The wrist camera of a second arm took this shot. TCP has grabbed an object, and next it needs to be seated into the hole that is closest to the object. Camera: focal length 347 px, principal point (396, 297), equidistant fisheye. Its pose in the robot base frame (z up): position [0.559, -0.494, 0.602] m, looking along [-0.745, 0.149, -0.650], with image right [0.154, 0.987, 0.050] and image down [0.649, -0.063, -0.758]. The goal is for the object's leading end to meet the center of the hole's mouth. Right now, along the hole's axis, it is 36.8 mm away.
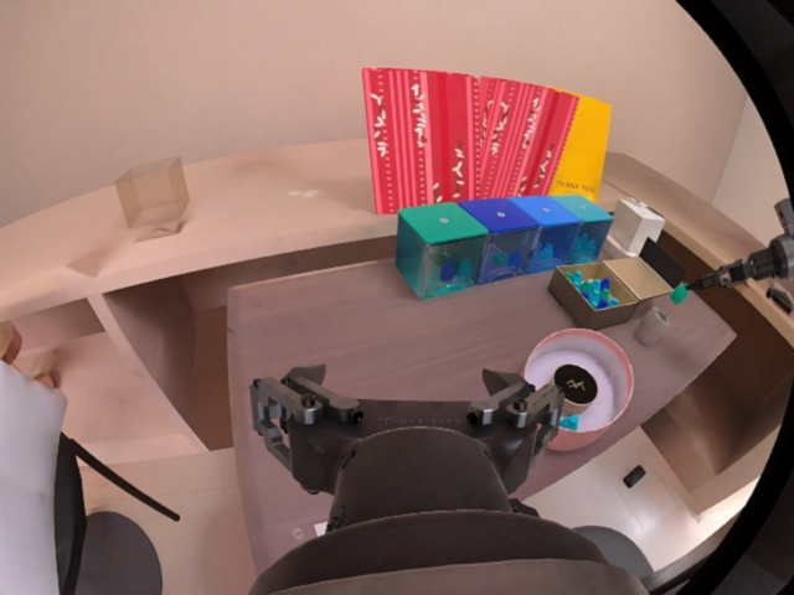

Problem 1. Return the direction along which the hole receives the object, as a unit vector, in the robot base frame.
[-0.09, -0.29, -0.95]

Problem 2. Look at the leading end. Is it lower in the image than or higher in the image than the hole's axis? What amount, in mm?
Can't tell exactly from this view: probably between 8.0 mm higher and 3.0 mm lower. I'd look again from closer, or from another side.

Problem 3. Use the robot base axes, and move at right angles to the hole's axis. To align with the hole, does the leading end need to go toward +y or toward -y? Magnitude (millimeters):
Hard to tell from this view: somewhere between 20.0 mm -y and 5.0 mm +y. I'd look again from closer, or from another side.

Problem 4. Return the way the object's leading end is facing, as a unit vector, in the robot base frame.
[-0.13, -0.29, -0.95]

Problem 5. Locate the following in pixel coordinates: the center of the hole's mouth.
(661, 315)

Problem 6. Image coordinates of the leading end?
(673, 300)

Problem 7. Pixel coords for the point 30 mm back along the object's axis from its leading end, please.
(684, 289)

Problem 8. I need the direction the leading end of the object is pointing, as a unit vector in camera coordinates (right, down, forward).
[-0.36, 0.65, 0.67]

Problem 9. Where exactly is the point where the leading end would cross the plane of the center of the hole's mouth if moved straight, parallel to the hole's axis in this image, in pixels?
(660, 313)

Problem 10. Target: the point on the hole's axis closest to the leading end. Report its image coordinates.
(674, 302)
